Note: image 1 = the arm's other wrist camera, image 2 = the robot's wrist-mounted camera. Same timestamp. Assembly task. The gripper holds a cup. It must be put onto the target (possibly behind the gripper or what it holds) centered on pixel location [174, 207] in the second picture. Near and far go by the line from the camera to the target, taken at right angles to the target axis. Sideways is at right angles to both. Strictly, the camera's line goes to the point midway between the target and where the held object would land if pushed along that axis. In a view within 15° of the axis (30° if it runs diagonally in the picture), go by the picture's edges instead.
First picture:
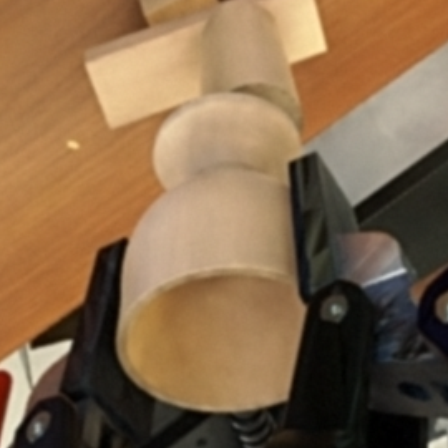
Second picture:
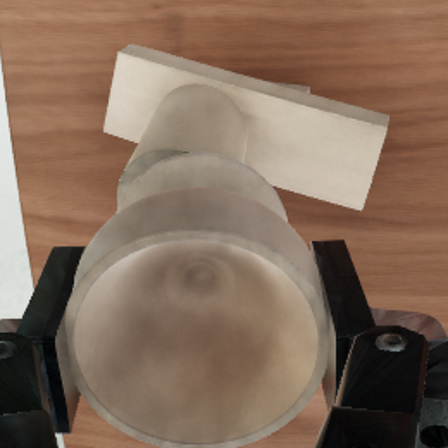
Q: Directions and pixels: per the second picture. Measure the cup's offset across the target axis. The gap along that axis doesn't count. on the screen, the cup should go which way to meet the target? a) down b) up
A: b
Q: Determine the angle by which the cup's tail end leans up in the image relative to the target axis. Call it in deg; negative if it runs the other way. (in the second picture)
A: 4
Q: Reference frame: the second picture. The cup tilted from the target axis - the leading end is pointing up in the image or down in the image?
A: Down
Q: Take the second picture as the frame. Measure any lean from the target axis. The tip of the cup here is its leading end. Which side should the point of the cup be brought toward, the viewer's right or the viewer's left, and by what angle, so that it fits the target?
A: The viewer's right, 15°
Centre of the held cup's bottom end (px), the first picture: (227, 149)
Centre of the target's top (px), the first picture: (253, 131)
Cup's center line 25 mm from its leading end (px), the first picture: (229, 219)
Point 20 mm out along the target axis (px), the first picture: (272, 169)
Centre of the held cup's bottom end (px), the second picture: (201, 231)
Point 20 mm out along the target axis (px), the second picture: (147, 240)
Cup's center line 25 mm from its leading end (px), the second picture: (199, 274)
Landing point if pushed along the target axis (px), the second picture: (207, 222)
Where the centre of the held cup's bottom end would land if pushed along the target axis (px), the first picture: (223, 139)
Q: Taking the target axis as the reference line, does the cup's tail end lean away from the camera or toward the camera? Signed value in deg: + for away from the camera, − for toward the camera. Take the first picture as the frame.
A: 6
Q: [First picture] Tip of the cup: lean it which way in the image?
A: Left
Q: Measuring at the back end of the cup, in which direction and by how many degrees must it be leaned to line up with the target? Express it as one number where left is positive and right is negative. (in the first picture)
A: -14°
